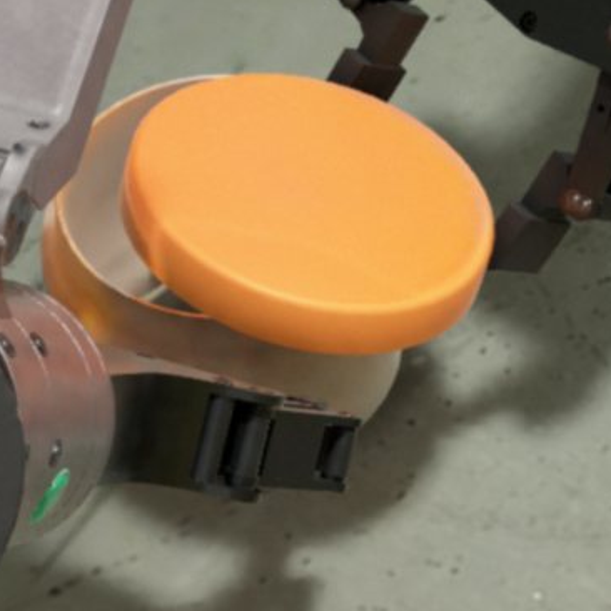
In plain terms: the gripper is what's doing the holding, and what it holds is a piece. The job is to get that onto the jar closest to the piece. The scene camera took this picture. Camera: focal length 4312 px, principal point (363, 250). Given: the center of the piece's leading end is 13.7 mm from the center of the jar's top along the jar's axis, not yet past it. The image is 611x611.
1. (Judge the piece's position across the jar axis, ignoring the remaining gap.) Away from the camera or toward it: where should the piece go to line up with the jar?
Away from it
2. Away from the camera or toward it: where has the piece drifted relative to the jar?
Toward it
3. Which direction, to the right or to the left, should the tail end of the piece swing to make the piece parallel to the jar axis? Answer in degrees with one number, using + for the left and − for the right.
14
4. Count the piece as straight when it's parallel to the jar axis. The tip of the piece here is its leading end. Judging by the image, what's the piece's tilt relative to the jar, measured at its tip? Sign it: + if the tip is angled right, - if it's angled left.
-14°
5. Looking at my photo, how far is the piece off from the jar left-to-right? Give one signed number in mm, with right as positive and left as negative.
+19.3 mm
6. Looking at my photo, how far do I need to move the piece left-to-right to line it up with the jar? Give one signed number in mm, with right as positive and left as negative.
-19.3 mm
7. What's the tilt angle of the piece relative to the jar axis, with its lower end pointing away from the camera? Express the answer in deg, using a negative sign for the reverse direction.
-9
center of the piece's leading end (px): (301, 230)
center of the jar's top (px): (222, 194)
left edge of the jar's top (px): (52, 195)
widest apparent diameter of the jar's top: 337 px
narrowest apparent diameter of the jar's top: 244 px
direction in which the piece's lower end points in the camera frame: [-0.25, 0.76, 0.60]
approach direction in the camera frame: [-0.01, 0.67, 0.74]
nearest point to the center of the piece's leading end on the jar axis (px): (221, 156)
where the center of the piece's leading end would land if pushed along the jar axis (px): (301, 268)
